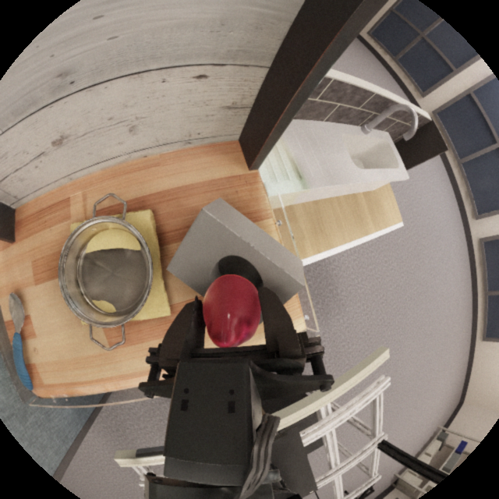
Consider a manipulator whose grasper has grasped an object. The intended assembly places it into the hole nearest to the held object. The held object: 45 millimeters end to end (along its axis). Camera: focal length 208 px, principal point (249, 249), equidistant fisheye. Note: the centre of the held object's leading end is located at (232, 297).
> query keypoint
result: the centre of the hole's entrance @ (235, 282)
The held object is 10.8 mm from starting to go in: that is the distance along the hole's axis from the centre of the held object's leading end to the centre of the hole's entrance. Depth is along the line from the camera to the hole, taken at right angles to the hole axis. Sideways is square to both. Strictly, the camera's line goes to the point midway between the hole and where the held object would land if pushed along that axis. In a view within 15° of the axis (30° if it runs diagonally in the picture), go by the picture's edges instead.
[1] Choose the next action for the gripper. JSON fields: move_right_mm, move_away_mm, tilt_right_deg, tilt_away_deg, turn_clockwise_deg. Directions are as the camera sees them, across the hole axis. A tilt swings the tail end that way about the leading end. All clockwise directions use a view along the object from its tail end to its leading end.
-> {"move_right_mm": -2.2, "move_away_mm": -5.7, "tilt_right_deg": -13, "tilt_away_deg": -2, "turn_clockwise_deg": 0}

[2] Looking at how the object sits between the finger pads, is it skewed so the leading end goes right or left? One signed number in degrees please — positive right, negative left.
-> 0

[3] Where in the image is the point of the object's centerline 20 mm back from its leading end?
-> (231, 318)

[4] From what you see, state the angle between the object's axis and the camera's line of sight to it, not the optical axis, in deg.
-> 44

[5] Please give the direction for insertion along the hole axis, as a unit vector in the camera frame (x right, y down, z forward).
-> [0.17, -0.41, 0.90]

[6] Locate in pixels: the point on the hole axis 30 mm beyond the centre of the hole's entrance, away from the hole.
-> (224, 308)

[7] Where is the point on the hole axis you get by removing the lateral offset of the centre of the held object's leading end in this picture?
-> (231, 290)

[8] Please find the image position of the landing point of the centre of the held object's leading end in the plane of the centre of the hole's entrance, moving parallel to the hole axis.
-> (235, 289)
